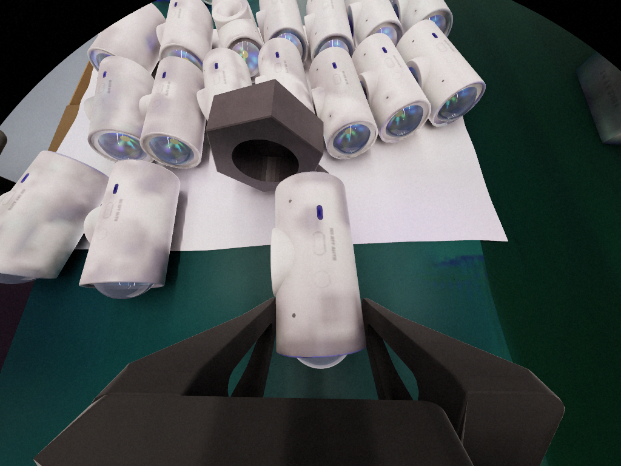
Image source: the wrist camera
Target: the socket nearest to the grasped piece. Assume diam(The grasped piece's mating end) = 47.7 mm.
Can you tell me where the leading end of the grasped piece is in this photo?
(310, 191)

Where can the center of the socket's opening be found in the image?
(266, 163)

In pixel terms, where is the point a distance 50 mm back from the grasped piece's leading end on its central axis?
(315, 263)

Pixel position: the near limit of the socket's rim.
(264, 139)

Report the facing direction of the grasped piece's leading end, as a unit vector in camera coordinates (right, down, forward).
[-0.06, -0.94, 0.34]

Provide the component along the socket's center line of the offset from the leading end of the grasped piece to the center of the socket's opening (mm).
24.8 mm

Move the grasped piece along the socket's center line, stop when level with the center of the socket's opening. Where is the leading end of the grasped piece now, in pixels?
(311, 161)

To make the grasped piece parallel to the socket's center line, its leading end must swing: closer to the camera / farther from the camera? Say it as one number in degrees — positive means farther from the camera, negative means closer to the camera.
-1

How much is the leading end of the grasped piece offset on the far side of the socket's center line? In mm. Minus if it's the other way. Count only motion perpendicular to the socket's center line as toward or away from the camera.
-8.2

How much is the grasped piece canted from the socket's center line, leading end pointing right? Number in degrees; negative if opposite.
-5

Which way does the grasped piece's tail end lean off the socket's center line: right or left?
right

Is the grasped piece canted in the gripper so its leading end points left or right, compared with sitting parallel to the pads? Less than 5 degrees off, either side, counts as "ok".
ok
